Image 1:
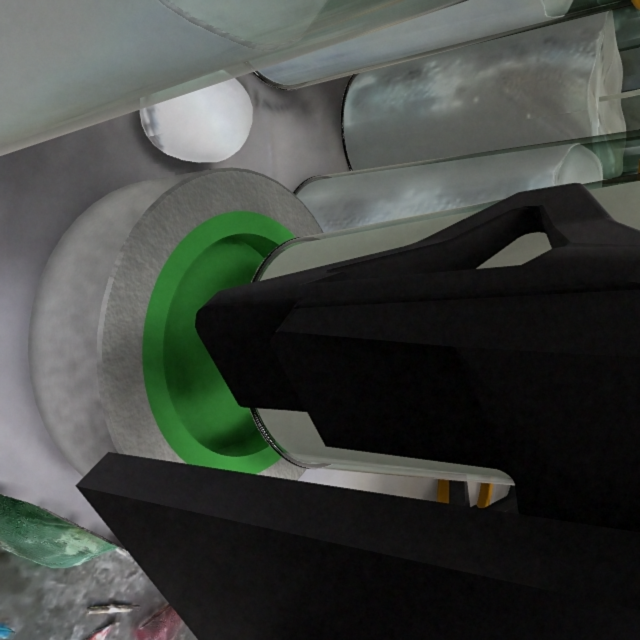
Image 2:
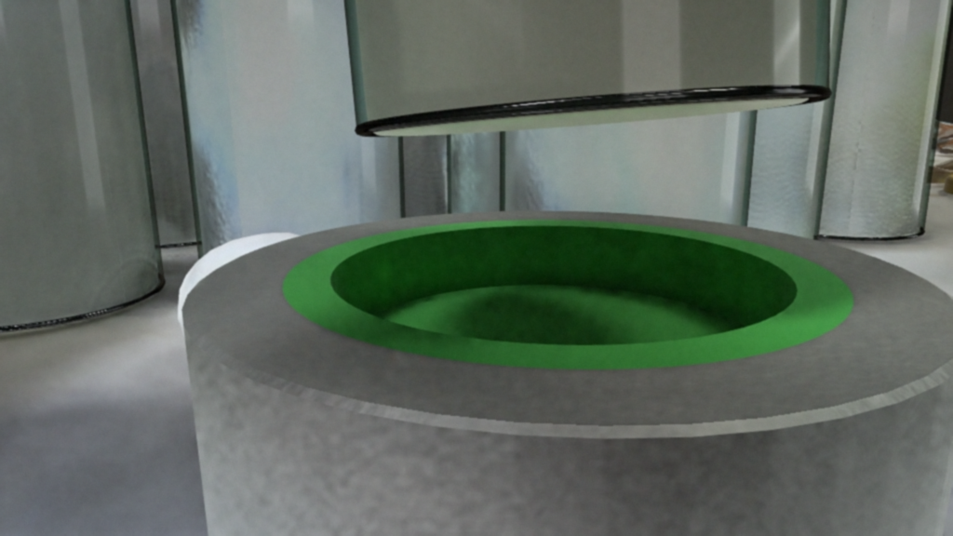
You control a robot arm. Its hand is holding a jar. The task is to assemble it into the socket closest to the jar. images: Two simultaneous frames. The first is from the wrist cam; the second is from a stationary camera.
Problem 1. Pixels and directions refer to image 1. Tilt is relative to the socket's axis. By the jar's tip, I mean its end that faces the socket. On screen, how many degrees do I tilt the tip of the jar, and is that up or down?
6°, up
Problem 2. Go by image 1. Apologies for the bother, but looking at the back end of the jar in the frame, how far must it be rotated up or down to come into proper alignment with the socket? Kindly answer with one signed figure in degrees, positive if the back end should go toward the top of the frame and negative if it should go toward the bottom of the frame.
-6°
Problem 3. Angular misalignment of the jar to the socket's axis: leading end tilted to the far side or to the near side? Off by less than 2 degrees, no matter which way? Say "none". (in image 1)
none
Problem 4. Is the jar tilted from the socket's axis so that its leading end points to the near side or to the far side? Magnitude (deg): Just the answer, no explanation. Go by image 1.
0 degrees
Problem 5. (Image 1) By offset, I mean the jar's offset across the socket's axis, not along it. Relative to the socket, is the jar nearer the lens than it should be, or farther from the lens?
Farther
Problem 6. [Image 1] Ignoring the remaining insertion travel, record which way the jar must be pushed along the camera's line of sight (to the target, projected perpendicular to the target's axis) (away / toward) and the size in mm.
Toward, 4.8 mm
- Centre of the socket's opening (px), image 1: x=251, y=344
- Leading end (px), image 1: x=317, y=351
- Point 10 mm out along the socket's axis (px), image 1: x=275, y=346
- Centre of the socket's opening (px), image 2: x=555, y=266
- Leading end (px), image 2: x=580, y=121
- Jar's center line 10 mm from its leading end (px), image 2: x=577, y=56
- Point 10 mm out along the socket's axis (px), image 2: x=556, y=206
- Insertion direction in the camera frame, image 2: [0.01, 0.97, 0.25]
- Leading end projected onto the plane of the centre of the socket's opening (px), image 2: x=576, y=262
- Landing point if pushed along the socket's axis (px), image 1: x=261, y=347
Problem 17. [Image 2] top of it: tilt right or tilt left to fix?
right
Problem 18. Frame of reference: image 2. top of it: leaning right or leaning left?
left
